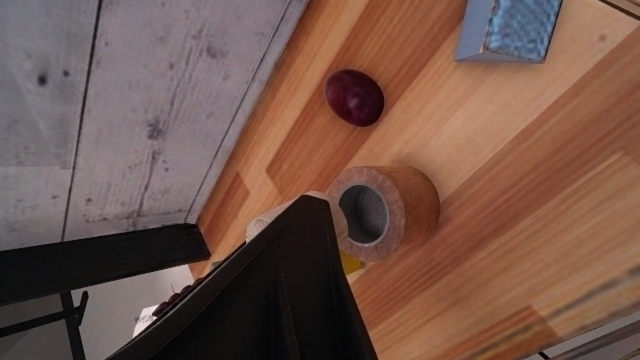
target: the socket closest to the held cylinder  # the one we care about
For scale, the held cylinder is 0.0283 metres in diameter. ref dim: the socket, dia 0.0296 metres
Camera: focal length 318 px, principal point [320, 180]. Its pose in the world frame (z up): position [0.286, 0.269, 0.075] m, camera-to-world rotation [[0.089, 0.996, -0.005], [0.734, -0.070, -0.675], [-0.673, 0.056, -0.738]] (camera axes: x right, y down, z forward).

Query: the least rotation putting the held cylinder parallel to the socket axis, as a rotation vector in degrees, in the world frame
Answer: [0, -14, 0]
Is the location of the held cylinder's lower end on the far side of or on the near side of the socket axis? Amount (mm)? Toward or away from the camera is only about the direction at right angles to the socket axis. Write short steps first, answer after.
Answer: Leading end at [321, 221], socket at [360, 214]
Gap along the axis ≈ 29.8 mm
Pushed straight in, it lands at [361, 212]
Its miss has a component of 1.1 px to the near side
Scale that way ≈ 1.62 px/mm
Offset = 1.1 / 1.62 = 0.7 mm
Answer: 0.7 mm to the near side
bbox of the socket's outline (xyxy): [337, 184, 386, 243]
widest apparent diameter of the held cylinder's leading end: 66 px
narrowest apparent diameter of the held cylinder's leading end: 45 px
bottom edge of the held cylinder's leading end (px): [334, 251]
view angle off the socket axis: 36 deg
